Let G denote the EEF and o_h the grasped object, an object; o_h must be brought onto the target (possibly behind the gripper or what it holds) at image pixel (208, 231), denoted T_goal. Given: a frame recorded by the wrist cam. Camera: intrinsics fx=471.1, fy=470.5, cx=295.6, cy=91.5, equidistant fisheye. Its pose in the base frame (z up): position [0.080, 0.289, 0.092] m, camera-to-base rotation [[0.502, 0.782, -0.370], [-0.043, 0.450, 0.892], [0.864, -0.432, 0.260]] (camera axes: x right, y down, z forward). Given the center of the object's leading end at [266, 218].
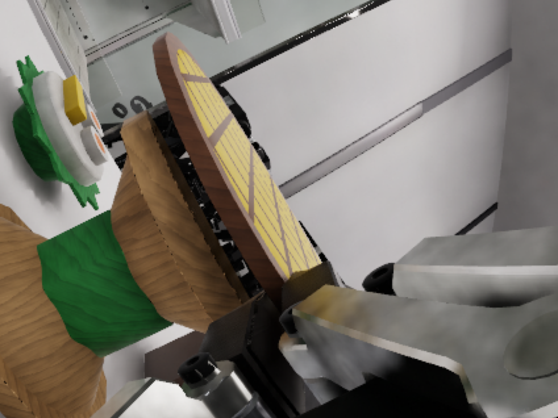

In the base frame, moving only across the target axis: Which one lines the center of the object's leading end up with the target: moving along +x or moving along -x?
-x

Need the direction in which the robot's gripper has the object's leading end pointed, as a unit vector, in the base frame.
[-0.01, 0.20, -0.98]

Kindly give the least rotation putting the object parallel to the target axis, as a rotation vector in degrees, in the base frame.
[-11, -1, 0]

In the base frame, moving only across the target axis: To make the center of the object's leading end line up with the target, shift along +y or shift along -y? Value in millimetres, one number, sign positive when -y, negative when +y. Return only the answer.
13

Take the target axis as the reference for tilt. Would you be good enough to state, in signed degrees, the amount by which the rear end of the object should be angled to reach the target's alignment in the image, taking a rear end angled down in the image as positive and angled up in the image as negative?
+1.6°

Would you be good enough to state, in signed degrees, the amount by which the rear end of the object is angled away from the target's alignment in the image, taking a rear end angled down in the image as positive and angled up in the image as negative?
-1.6°

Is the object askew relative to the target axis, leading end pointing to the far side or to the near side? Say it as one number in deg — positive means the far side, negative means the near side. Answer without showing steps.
11.3

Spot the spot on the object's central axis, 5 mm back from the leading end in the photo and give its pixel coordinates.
[277, 211]

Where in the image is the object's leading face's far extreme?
[279, 207]

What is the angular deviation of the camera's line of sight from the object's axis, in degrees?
83.4°

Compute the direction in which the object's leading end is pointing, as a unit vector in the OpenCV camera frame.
[-0.86, 0.50, -0.07]

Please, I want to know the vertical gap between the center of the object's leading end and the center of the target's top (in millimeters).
22 mm

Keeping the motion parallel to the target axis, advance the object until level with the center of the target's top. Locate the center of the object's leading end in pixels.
[217, 244]

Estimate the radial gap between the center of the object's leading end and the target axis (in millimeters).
14 mm
